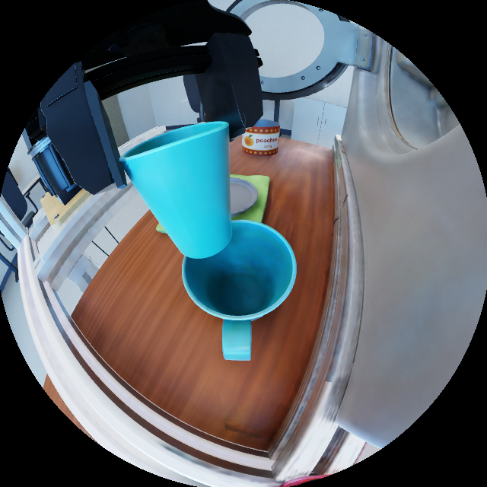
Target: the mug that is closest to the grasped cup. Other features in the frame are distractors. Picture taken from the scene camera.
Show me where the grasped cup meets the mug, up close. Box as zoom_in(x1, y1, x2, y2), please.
zoom_in(60, 50, 330, 320)
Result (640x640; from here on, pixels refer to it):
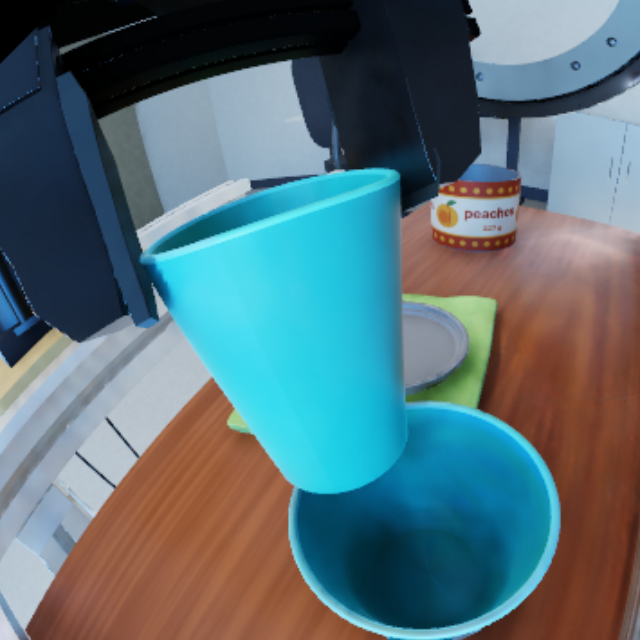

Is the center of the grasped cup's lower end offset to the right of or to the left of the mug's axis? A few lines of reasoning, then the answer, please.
Lower end at (342, 442), mug at (422, 499)
Gap along the axis ≈ 4.0 mm
Pushed straight in, it lands at (345, 453)
Its miss has a component of 65.4 px to the left
Scale that way ≈ 4.57 px/mm
Offset = 65.4 / 4.57 = 14.3 mm
Answer: left

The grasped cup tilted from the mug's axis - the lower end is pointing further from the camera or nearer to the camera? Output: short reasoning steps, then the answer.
If it were straight, the grasped cup would be seen about 42° from end-on
It's seen about 48° from end-on
Its tail end leans 48 - 42 = 6° further from the camera, so its lower end points nearer to the camera
Answer: nearer

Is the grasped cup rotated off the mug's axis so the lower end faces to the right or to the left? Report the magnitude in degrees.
right, 3 degrees

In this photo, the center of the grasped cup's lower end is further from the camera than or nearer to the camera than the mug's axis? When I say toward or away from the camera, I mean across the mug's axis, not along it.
further

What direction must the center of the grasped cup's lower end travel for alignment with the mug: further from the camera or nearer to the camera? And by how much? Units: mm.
nearer, 16.3 mm
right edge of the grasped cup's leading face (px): (407, 425)
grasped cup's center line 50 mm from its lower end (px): (270, 219)
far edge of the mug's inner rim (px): (397, 407)
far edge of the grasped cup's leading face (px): (337, 402)
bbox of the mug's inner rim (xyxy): [295, 405, 552, 628]
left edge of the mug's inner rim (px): (295, 526)
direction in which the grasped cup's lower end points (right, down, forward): [0.10, 0.67, 0.73]
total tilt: 7 degrees
